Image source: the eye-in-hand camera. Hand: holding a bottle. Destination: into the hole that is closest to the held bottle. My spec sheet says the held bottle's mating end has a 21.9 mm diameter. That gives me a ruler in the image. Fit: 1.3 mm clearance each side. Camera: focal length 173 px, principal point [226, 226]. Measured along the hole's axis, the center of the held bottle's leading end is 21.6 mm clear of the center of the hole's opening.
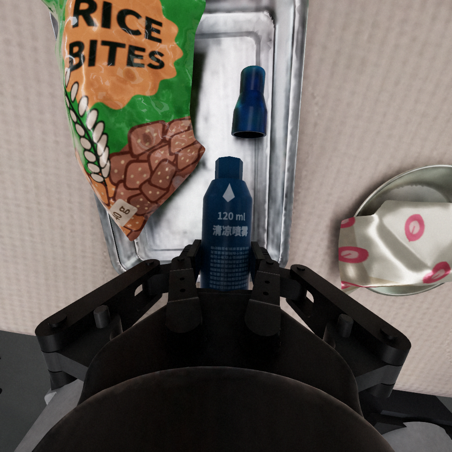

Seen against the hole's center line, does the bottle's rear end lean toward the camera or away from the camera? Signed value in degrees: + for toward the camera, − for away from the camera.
16
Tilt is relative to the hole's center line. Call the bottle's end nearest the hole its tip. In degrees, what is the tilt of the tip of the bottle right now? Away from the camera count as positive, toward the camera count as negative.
+16°
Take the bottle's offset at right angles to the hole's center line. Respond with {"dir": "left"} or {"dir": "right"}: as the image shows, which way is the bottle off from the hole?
{"dir": "left"}
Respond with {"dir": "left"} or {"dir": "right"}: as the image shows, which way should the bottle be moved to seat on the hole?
{"dir": "right"}
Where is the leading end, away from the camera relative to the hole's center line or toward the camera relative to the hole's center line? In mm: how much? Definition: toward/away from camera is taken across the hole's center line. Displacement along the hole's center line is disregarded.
Unclear from this view: somewhere between 13 mm toward and 3 mm away. A closer look or another angle would help.
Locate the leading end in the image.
[229, 161]
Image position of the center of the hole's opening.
[248, 135]
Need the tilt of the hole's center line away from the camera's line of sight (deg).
79°
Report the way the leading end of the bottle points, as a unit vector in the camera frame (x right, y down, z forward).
[0.04, -1.00, -0.01]
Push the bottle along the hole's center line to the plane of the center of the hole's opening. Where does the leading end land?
[230, 133]
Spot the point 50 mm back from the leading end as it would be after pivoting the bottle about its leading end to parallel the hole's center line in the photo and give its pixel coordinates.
[226, 218]
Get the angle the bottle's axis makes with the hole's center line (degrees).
16°
